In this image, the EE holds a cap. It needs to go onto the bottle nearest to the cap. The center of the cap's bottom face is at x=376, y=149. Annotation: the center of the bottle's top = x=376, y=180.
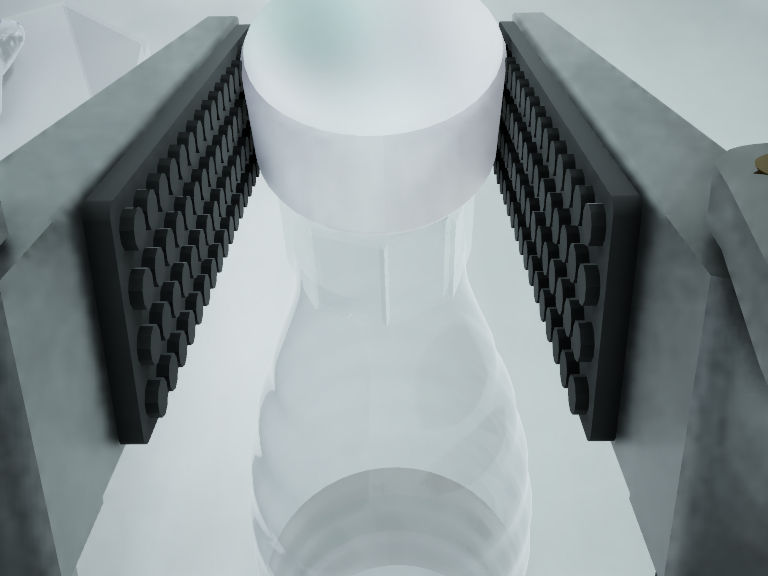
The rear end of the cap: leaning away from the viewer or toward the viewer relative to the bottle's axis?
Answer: toward
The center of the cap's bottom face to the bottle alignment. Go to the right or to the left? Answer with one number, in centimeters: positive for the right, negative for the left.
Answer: 0.0
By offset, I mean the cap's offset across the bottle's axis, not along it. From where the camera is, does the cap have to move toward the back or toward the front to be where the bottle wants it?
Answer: front
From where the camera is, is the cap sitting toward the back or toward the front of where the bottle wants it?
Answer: back
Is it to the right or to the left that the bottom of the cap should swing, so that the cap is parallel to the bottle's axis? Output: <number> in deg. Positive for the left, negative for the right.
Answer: 0
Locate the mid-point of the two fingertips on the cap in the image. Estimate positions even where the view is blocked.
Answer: x=376, y=95
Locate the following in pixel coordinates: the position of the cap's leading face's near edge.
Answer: x=379, y=240
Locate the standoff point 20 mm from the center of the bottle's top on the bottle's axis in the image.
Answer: x=372, y=57
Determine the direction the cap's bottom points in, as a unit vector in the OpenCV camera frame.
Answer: [0.01, 0.59, 0.81]
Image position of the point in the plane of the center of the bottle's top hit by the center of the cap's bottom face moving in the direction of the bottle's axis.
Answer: x=376, y=168
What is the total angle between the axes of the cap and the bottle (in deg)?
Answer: 7
